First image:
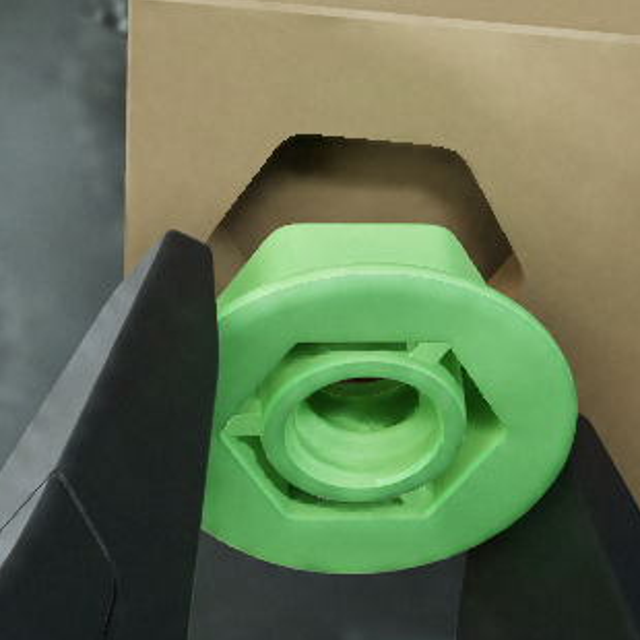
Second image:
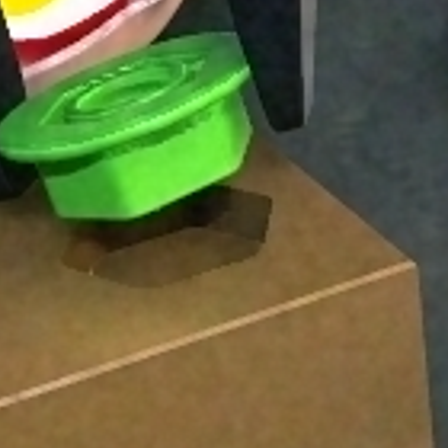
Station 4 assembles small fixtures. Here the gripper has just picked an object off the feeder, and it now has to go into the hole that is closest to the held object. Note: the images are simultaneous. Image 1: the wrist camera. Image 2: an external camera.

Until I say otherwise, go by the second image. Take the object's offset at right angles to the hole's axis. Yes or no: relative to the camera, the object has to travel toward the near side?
Yes
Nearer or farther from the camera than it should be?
farther
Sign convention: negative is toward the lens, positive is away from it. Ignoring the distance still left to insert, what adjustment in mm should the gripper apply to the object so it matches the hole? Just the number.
-1.7
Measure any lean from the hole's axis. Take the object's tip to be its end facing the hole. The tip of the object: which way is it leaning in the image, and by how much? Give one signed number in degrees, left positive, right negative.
-10°
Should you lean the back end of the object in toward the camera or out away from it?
toward
